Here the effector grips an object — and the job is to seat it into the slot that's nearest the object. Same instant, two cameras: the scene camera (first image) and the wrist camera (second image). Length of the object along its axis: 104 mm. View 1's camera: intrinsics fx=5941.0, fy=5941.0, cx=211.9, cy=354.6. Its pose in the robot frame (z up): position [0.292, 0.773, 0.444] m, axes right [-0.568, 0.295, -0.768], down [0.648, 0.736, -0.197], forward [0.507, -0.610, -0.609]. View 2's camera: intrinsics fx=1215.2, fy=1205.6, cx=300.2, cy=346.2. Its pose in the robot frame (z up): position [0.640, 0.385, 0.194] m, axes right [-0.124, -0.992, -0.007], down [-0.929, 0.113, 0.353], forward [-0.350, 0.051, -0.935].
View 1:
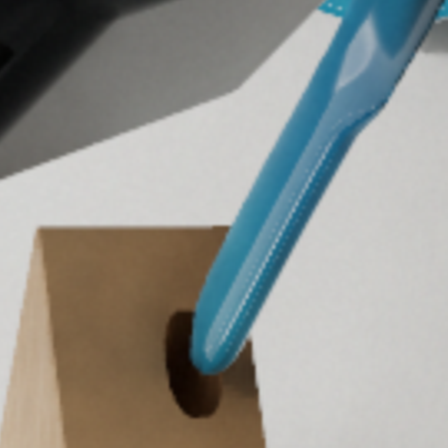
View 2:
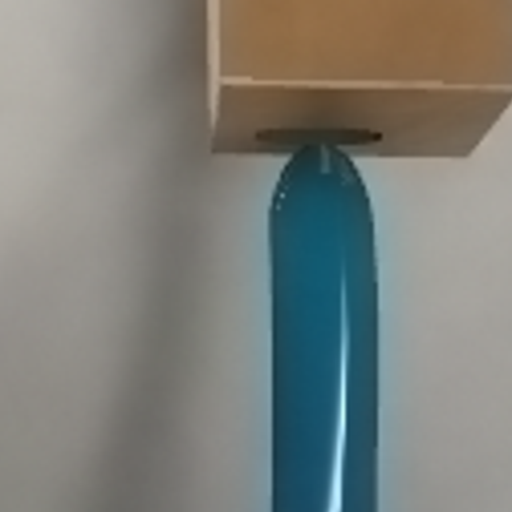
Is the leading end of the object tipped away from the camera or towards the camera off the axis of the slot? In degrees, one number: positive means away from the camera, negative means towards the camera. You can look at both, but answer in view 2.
-11
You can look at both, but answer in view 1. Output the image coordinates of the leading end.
x=199, y=358
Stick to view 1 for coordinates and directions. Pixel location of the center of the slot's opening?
x=193, y=363
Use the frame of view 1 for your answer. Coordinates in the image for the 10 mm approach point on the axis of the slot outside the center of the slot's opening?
x=205, y=307
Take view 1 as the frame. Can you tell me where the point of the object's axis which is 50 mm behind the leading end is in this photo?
x=358, y=59
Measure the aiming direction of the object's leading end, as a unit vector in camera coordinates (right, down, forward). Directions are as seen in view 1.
[-0.32, 0.60, 0.73]
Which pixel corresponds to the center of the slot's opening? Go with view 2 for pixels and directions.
x=318, y=136
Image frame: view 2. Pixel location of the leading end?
x=319, y=145
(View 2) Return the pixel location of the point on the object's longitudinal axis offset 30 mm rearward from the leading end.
x=323, y=411
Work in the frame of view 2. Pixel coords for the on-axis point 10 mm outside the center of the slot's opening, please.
x=321, y=223
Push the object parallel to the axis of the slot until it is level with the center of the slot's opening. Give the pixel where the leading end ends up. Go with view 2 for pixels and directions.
x=319, y=138
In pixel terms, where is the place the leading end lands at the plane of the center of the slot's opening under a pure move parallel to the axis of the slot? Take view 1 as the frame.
x=198, y=362
